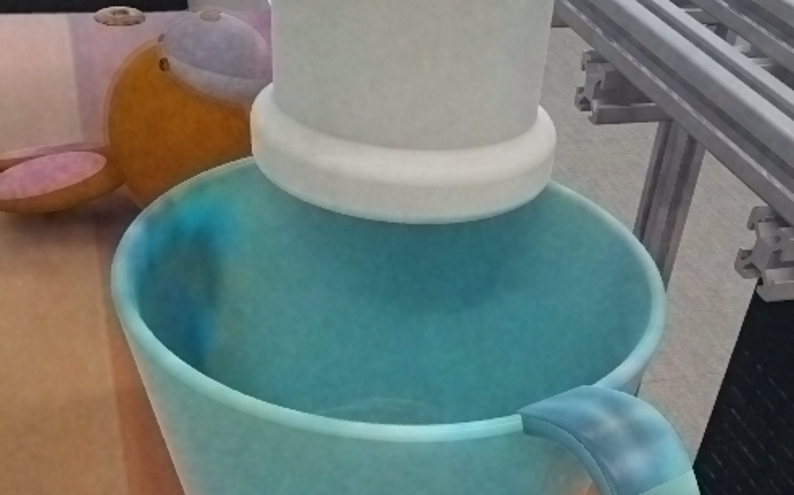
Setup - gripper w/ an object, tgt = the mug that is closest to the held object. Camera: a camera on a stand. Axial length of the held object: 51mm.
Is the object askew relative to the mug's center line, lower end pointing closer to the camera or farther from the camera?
Closer

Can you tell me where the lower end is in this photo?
(402, 161)

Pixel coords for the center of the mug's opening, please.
(395, 259)

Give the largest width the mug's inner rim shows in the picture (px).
523

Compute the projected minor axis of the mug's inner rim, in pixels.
270

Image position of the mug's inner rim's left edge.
(133, 241)

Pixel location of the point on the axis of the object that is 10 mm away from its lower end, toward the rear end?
(409, 55)

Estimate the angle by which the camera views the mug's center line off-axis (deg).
60

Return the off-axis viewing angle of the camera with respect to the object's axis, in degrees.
68

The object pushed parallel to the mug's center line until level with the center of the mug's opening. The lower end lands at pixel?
(397, 259)

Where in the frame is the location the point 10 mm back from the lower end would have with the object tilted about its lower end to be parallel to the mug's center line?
(408, 57)
